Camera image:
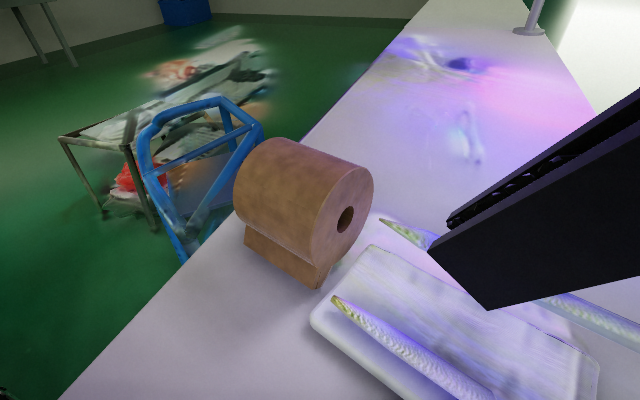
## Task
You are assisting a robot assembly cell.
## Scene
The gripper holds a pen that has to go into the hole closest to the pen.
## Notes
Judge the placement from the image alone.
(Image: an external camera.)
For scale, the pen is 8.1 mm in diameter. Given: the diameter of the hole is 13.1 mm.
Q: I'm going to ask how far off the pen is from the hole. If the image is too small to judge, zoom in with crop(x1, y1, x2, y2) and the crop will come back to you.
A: crop(310, 130, 460, 280)
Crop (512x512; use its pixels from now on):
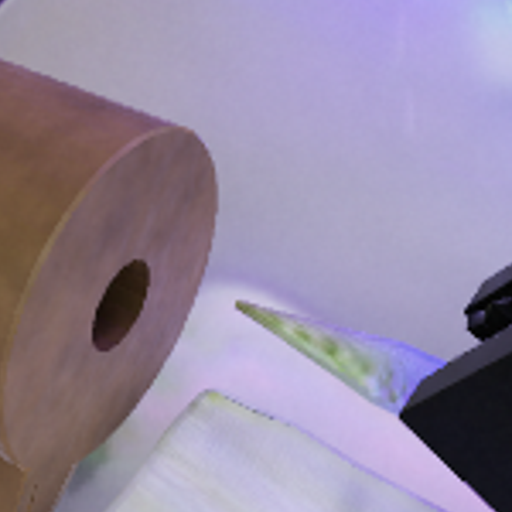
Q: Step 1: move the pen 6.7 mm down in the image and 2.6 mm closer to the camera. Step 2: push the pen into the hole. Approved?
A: Yes. It's already straight, so go ahead.
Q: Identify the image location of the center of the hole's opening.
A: (121, 306)
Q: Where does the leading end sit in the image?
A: (236, 303)
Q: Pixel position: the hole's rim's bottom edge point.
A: (99, 352)
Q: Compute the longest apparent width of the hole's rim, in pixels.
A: 100
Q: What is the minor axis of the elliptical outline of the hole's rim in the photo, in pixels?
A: 41
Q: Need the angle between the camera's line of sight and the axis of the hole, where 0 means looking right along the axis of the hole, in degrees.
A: 66.0
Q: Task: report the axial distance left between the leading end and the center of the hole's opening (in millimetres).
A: 13.1
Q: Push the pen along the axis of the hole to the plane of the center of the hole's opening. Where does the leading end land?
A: (150, 264)
